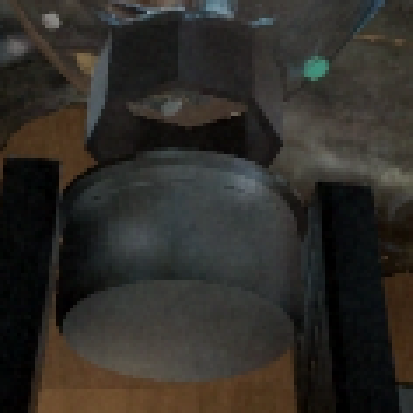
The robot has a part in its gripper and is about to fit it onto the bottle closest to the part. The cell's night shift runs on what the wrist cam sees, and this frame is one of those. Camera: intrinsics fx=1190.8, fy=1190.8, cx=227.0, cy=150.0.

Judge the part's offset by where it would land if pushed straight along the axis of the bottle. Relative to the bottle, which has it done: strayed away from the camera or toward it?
away

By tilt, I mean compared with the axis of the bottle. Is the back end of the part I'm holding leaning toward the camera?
No.

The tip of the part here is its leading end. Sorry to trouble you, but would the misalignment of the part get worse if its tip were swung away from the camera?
No

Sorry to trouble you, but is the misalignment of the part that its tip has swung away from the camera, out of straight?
No
